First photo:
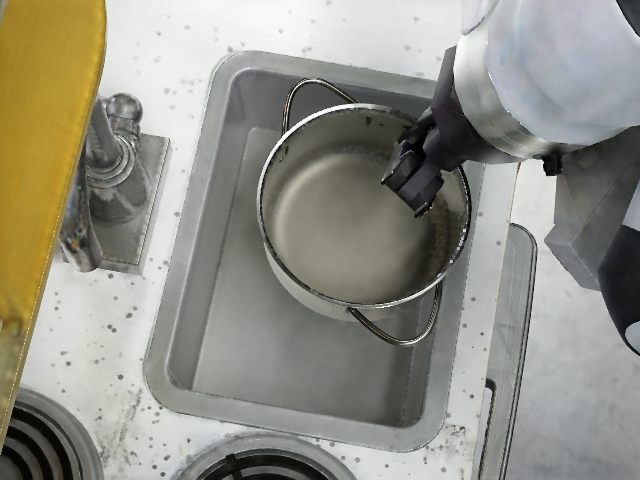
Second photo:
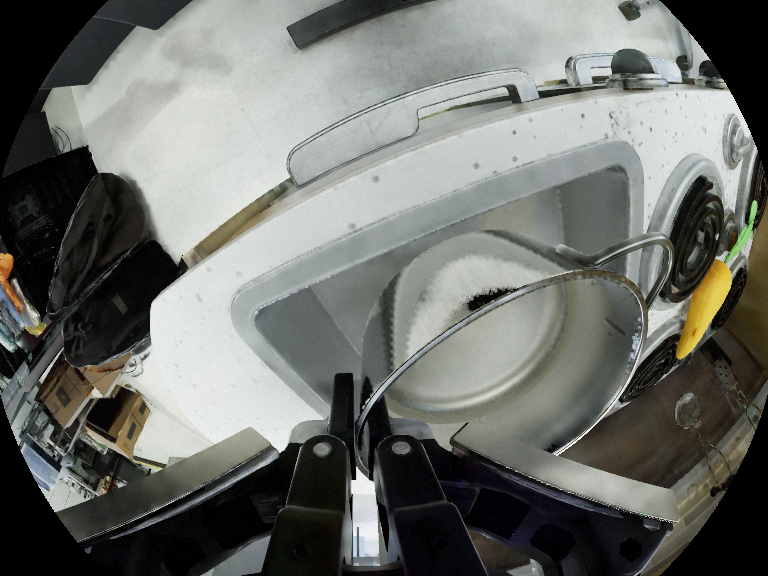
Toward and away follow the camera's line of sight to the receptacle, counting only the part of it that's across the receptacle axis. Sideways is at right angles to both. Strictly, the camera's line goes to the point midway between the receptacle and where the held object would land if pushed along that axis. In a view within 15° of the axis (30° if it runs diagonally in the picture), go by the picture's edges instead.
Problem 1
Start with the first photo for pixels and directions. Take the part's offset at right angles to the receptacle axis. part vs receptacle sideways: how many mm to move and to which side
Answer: 20.1 mm, left

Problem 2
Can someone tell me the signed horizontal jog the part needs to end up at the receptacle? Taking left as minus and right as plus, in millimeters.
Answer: -20.1 mm

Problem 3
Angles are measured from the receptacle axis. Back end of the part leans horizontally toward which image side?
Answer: Right

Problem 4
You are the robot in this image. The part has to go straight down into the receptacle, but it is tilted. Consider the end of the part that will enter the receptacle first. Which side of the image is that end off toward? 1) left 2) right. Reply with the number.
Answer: 1

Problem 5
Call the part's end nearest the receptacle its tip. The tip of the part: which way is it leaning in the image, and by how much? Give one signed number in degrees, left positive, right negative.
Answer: 2.9°

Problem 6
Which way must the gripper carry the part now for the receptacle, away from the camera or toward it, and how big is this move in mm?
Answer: Toward the camera, 2.7 mm.

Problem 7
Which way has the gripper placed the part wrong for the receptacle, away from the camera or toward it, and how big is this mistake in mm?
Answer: Away from the camera, 2.7 mm.

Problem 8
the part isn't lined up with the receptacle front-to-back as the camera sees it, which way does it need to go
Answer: forward, toward the camera

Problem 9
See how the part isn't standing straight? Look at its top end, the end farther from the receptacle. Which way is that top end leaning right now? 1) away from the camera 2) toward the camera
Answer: 2

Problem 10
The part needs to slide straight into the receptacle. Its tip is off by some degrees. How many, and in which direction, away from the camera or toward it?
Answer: 4.8 degrees, away from the camera.

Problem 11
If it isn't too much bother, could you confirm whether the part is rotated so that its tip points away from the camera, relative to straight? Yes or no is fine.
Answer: Yes
